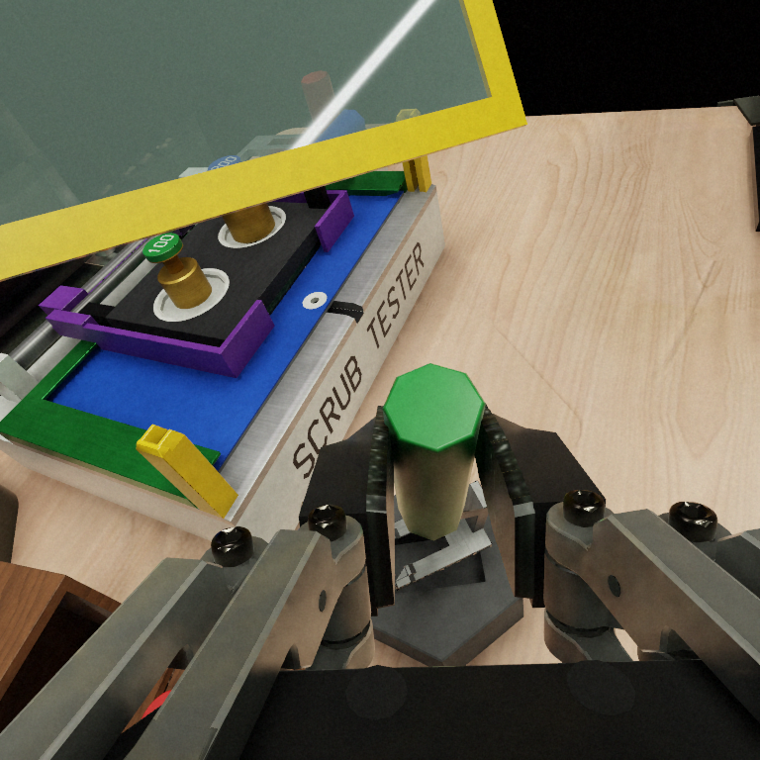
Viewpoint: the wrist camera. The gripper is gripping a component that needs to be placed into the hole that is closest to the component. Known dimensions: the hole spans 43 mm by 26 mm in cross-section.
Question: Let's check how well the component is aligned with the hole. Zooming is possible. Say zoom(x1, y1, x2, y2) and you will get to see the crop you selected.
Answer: zoom(180, 230, 650, 700)
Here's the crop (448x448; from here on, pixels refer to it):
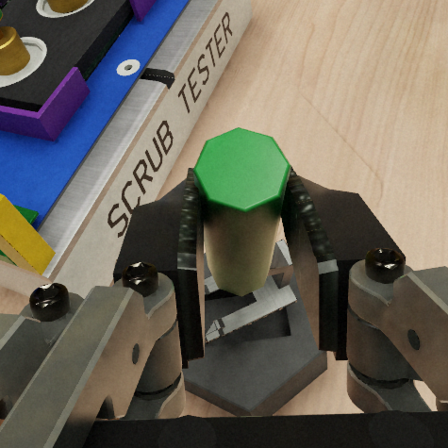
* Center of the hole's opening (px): (237, 312)
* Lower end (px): (239, 295)
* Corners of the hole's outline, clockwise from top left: (189, 292), (280, 278), (291, 335), (192, 348)
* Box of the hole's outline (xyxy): [189, 278, 291, 348]
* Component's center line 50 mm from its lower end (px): (240, 258)
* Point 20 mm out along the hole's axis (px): (230, 294)
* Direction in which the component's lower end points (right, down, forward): [0.08, 0.52, 0.85]
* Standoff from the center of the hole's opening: 1.80 cm
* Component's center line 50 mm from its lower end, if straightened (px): (218, 236)
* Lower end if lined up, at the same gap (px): (231, 296)
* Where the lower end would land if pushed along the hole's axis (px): (245, 312)
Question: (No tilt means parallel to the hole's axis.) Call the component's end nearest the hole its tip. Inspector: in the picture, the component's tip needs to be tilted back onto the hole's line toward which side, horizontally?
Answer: Right
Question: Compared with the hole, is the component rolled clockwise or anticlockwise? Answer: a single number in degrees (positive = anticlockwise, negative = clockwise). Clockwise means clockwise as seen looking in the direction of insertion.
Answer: 19
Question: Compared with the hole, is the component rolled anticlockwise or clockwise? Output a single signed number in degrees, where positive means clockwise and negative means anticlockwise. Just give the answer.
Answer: -19
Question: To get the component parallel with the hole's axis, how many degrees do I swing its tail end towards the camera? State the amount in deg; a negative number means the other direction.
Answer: -12
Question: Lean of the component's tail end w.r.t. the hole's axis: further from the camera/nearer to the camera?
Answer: Nearer
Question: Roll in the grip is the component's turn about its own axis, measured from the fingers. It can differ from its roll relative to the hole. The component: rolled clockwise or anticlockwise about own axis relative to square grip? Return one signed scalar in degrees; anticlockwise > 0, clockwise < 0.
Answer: 22
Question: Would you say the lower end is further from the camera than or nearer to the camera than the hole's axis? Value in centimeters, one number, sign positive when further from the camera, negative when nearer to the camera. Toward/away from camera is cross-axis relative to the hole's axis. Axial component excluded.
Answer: -0.11
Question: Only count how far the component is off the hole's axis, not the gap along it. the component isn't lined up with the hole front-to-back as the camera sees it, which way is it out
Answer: forward, toward the camera
